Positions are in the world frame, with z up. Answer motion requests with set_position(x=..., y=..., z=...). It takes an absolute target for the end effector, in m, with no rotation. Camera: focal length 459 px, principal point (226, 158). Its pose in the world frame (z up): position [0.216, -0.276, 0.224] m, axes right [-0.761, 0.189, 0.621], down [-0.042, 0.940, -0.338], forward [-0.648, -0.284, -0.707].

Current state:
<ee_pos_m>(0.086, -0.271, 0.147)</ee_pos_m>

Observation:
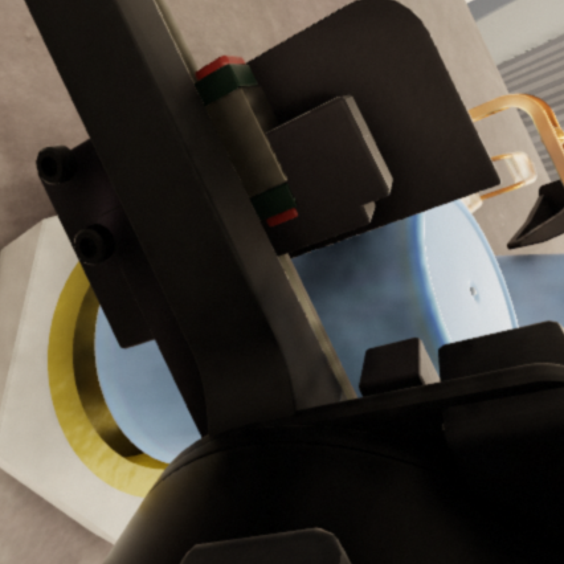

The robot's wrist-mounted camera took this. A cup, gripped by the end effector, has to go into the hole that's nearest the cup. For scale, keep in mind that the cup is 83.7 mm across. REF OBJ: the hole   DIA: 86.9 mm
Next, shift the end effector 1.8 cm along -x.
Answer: set_position(x=0.068, y=-0.271, z=0.147)
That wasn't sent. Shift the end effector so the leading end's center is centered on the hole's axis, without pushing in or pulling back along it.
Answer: set_position(x=0.086, y=-0.270, z=0.147)
